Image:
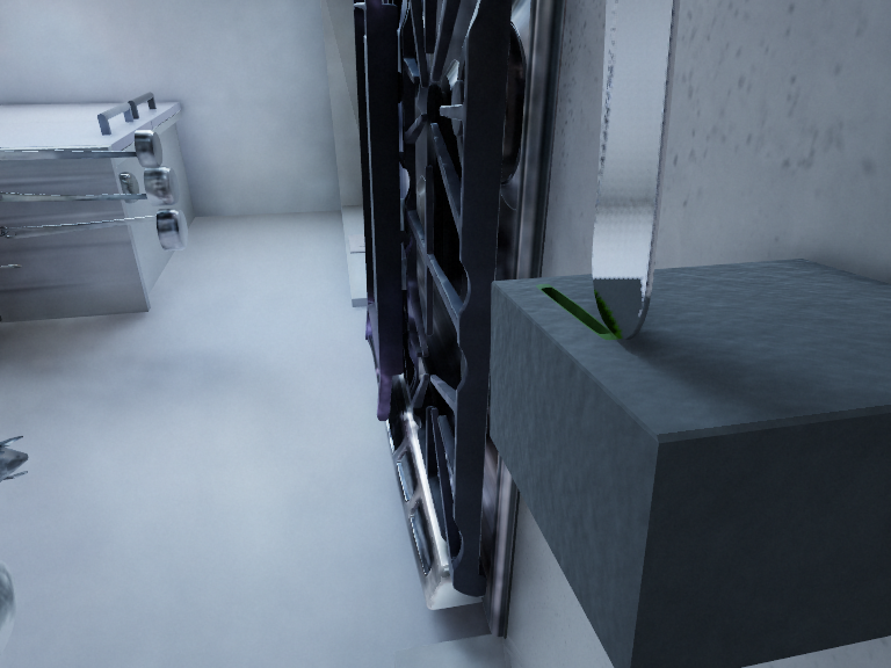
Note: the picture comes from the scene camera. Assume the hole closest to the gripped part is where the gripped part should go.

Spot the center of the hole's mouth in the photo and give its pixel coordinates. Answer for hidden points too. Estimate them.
(572, 307)

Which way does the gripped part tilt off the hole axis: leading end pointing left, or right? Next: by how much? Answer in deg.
0.9 deg right

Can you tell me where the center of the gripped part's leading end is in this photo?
(612, 330)

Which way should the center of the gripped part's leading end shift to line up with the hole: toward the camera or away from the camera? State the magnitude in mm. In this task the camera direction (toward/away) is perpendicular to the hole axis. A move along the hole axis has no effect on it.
13.5 mm away

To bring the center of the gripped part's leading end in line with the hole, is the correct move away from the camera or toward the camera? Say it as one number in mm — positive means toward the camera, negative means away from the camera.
-13.5

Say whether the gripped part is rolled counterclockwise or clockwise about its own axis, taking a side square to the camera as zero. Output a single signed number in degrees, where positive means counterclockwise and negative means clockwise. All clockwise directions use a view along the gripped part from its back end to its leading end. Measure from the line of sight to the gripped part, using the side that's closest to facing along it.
18.7

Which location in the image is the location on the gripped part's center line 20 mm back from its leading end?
(620, 215)

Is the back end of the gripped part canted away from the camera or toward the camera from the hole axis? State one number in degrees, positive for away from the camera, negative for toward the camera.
-1.1

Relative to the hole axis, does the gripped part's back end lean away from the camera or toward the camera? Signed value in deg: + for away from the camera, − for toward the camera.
-1.1

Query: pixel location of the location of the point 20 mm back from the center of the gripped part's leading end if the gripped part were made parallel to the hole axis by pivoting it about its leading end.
(622, 215)

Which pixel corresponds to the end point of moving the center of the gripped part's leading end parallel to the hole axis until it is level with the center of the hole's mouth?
(612, 333)

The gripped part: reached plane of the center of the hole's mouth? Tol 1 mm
Yes

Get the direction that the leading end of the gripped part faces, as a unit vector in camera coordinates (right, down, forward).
[0.04, 0.93, 0.36]
